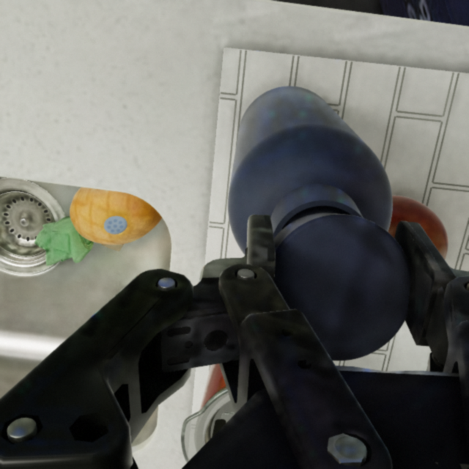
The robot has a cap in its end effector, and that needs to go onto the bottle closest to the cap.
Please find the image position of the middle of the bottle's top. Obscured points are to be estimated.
[321, 248]

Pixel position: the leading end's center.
[324, 275]

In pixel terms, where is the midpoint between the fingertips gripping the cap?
[329, 243]

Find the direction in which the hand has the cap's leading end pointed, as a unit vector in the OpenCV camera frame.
[0.01, -0.06, 1.00]

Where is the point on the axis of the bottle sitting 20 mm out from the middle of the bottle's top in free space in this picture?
[328, 272]

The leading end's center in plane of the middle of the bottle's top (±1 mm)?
no

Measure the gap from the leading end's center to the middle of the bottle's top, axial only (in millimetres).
15 mm

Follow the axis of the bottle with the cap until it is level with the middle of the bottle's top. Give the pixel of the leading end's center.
[319, 257]

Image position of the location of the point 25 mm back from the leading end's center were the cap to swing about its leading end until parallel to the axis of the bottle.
[334, 313]

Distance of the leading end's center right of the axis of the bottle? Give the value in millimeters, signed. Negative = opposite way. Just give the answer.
-2

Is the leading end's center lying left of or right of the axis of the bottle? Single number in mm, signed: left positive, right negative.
+2

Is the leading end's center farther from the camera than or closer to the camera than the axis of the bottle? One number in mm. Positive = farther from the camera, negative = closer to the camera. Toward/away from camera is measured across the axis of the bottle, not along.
+3

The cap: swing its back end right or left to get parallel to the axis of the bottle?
left

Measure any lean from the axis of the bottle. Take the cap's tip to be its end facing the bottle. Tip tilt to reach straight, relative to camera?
17° toward the camera.
